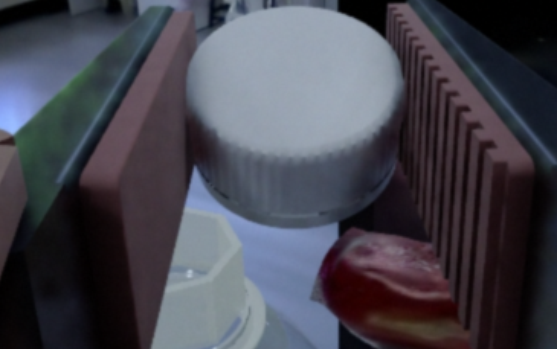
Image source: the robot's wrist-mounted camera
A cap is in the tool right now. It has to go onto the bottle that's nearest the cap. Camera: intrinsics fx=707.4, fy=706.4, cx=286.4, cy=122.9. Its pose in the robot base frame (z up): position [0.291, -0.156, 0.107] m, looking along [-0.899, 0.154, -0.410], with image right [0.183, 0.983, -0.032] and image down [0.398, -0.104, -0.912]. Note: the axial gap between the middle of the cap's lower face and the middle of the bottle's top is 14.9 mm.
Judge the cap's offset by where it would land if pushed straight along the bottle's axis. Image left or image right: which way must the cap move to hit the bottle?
Image left
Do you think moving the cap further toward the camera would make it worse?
No
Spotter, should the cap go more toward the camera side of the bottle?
Yes
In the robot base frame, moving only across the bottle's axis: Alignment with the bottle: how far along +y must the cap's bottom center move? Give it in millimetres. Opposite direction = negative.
-21.5
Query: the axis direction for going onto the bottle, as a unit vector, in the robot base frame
[0.00, 0.00, -1.00]
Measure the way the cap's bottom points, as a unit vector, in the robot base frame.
[-0.39, 0.06, -0.92]
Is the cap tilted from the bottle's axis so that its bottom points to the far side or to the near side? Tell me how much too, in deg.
far side, 23.3°
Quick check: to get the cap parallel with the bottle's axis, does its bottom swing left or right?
left
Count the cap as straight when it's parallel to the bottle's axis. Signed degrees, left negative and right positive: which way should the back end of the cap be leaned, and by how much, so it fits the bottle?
+2.0°
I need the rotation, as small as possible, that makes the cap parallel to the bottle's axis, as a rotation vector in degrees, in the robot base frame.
[-4, -23, 0]
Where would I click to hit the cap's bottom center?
(295, 144)
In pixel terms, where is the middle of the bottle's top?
(160, 246)
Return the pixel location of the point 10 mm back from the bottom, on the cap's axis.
(294, 97)
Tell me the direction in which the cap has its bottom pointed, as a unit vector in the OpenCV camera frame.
[0.02, 0.67, 0.74]
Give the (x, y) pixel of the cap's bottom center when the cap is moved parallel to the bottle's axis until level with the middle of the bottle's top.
(297, 229)
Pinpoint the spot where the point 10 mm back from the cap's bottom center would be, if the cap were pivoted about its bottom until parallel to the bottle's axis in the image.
(293, 81)
